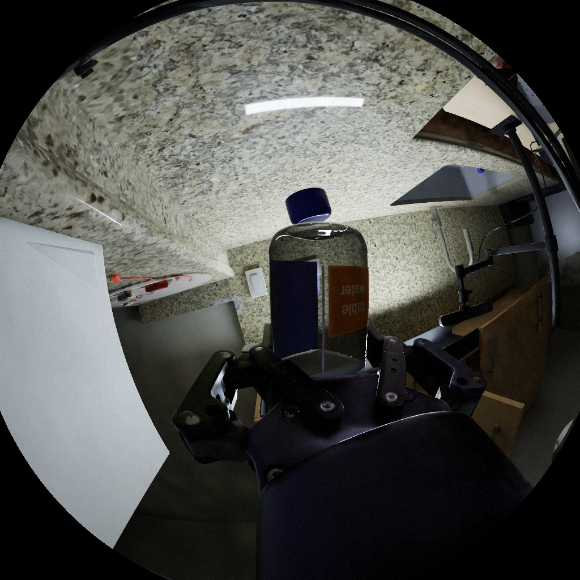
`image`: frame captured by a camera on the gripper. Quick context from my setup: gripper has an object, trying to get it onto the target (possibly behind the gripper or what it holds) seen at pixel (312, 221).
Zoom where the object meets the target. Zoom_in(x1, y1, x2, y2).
zoom_in(230, 190, 420, 380)
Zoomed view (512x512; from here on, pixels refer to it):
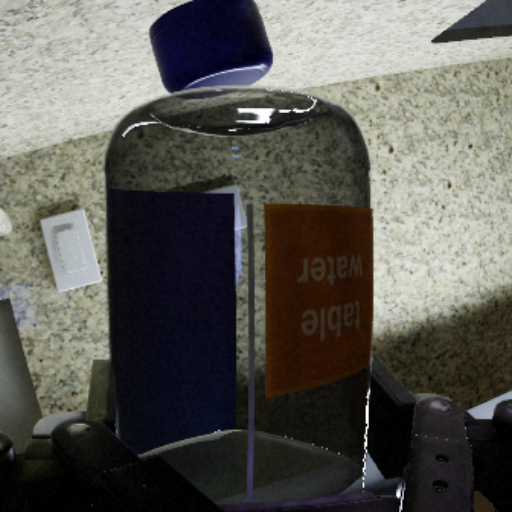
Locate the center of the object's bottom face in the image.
(235, 108)
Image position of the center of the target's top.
(222, 85)
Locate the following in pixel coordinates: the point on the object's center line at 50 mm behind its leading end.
(240, 298)
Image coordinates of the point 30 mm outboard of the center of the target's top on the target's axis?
(253, 193)
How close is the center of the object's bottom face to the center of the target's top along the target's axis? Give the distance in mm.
7.1 mm
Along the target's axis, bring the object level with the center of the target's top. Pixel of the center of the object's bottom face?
(228, 83)
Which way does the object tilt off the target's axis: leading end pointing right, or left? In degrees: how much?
Right, 14 degrees
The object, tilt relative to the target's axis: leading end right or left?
Right
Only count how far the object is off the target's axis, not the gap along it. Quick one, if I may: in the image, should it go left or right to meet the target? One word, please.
left
